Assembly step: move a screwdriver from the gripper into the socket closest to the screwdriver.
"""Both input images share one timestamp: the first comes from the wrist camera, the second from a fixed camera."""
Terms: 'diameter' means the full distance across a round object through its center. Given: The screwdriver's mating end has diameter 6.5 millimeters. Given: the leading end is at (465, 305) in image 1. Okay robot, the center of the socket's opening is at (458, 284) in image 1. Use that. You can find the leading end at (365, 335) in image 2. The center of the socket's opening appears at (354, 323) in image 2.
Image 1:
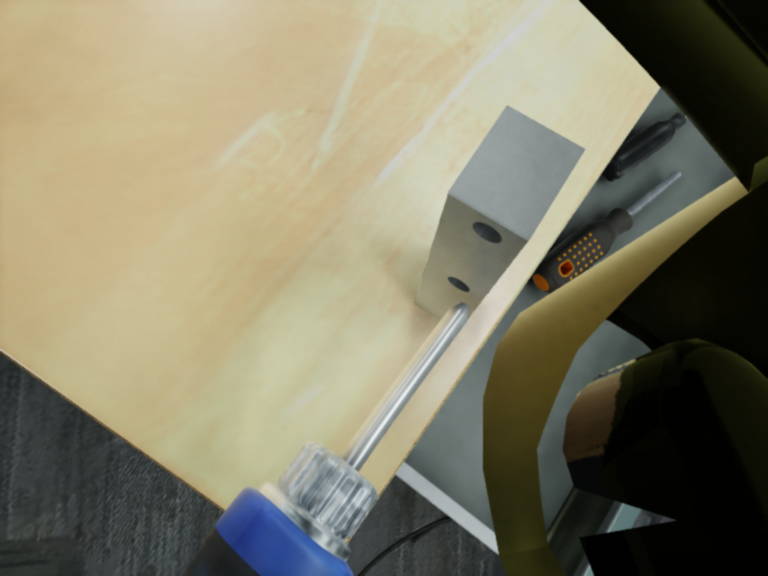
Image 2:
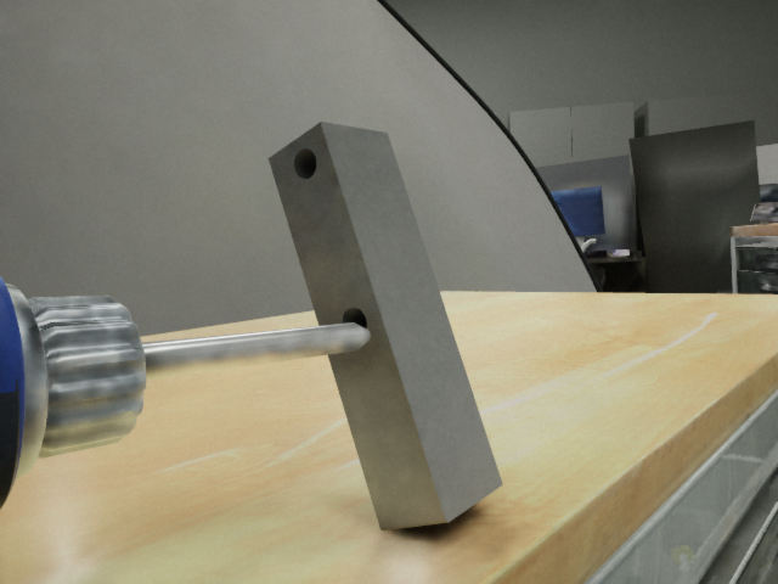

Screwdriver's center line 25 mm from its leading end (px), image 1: (416, 370)
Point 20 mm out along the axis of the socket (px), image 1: (423, 340)
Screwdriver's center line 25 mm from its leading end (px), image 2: (276, 345)
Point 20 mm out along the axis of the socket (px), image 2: (293, 335)
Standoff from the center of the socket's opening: 3 mm
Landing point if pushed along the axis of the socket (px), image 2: (374, 333)
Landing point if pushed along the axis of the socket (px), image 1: (470, 296)
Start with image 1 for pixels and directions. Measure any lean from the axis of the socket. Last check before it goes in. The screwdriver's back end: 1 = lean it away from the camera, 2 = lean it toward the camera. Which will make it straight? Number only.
1
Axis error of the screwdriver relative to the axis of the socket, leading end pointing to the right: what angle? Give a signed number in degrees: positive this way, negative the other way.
4
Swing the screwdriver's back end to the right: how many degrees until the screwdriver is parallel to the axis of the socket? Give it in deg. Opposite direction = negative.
4
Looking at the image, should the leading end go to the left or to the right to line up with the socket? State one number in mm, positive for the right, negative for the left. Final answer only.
-5
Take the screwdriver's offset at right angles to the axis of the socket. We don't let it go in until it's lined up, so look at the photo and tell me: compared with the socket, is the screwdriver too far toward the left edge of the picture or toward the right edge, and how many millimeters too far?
Toward the right edge, 5 mm
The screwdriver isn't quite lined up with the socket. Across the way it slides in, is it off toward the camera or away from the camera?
away
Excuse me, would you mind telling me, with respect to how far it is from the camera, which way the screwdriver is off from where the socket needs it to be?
Too far from the camera
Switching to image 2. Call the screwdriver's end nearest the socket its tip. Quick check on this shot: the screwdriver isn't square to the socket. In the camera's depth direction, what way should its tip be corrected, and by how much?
Away from the camera, 5°
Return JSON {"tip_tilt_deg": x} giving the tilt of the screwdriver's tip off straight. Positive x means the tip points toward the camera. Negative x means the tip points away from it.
{"tip_tilt_deg": 5}
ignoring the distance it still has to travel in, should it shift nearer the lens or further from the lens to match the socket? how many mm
further from the lens, 5 mm
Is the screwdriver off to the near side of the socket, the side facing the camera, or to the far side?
near
